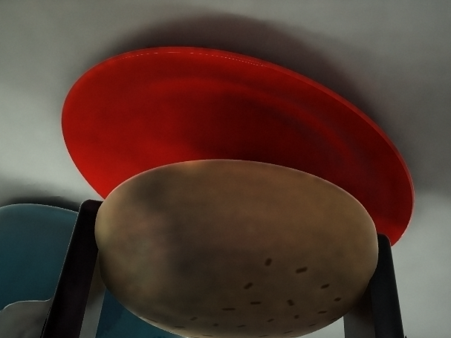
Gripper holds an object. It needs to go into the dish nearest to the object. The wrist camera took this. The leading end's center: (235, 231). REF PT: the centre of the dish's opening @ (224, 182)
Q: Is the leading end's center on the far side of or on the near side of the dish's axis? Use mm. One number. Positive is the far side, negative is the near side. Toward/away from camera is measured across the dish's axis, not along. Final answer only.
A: -8.2
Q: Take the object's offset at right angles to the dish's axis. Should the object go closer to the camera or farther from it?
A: Farther
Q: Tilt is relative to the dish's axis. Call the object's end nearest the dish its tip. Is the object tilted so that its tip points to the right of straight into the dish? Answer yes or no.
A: no
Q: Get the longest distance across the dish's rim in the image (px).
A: 313 px
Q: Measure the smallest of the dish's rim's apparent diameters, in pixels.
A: 170 px
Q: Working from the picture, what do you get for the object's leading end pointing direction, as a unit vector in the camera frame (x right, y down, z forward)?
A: [0.07, -0.83, 0.55]
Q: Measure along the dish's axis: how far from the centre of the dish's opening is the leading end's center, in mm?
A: 17.6 mm
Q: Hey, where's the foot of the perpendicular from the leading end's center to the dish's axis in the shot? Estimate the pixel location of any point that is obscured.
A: (206, 236)
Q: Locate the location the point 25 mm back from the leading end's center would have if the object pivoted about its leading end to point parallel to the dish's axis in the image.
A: (207, 324)
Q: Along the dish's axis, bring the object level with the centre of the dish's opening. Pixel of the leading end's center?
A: (252, 175)
